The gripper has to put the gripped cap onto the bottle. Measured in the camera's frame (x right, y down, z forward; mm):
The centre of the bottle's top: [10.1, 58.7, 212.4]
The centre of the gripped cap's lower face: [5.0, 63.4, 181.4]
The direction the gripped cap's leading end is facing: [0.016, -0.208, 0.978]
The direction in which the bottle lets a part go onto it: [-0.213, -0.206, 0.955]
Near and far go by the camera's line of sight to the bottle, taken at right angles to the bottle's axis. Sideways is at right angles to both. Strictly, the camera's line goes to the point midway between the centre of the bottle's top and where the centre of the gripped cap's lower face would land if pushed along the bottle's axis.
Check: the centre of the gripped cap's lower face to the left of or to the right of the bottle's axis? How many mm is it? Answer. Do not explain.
Left, 10 mm

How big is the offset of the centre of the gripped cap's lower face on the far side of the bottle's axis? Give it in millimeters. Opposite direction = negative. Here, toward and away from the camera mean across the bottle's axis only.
-7

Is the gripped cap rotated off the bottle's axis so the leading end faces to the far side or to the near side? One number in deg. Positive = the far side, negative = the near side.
5.7

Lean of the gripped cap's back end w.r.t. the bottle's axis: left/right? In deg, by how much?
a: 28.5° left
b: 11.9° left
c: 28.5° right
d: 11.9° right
b
